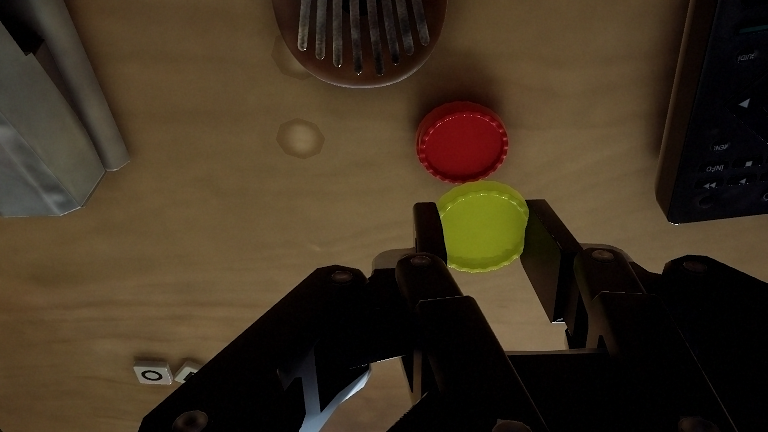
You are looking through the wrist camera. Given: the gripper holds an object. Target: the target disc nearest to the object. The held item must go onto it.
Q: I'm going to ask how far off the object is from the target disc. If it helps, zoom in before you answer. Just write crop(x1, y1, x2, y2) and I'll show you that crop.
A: crop(300, 130, 580, 410)
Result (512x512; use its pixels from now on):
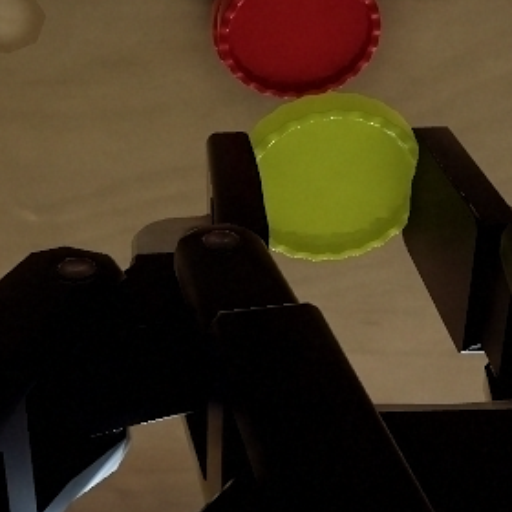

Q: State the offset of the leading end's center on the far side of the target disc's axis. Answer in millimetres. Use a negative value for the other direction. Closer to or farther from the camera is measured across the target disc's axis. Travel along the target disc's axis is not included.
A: 3.6

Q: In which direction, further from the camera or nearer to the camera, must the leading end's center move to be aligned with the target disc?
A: nearer

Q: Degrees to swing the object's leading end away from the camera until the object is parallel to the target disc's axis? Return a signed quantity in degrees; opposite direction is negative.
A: -6

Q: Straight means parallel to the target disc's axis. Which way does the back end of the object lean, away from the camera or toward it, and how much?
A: Toward the camera, 6 degrees.

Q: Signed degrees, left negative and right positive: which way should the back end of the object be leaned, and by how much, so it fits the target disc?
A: -2°

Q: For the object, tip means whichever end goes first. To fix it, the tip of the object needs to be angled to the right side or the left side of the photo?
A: It needs to be angled to the right side.
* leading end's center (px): (326, 169)
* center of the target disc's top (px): (299, 36)
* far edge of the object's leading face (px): (338, 237)
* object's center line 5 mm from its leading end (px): (330, 186)
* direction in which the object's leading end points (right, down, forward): [-0.01, -0.58, 0.82]
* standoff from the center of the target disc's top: 34.6 mm
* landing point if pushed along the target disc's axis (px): (305, 50)
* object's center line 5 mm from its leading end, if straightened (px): (329, 189)
